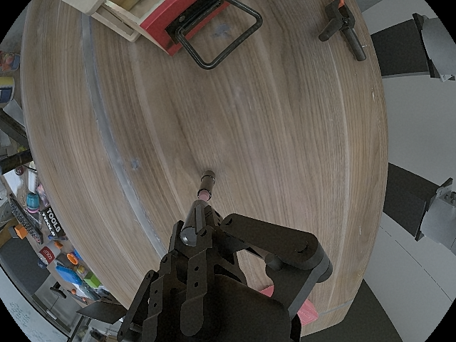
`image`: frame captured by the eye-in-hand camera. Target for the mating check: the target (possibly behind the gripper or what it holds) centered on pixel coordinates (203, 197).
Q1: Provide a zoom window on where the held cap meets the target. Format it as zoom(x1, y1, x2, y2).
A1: zoom(140, 160, 240, 260)
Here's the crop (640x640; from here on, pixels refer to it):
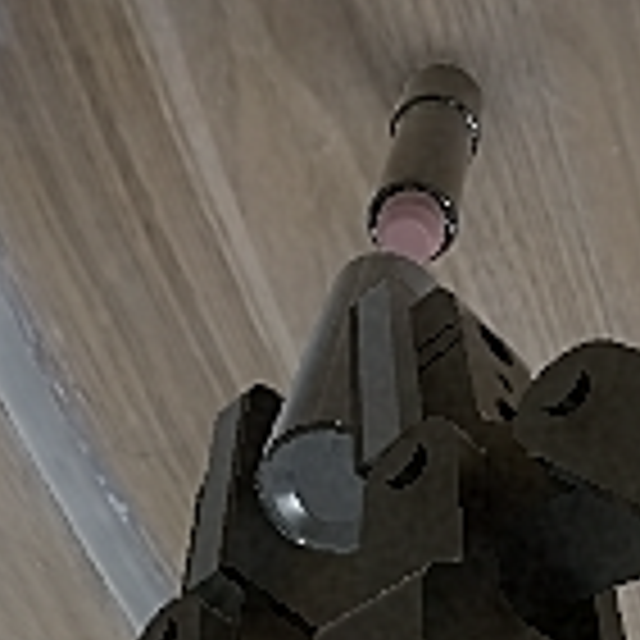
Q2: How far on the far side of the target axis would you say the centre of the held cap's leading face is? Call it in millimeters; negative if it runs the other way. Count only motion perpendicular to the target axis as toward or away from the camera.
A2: 5.7
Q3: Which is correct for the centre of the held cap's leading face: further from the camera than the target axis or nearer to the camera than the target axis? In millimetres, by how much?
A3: Further, 5.7 mm
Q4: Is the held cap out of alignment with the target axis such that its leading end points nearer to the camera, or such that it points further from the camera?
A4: Further
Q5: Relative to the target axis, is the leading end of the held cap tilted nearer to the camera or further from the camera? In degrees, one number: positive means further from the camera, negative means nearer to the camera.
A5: 7
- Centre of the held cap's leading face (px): [385, 306]
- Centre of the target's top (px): [407, 241]
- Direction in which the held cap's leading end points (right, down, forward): [-0.04, -0.19, 0.98]
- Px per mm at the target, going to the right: 6.0
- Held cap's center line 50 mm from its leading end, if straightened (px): [335, 507]
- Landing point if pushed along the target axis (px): [395, 268]
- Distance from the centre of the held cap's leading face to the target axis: 5.7 mm
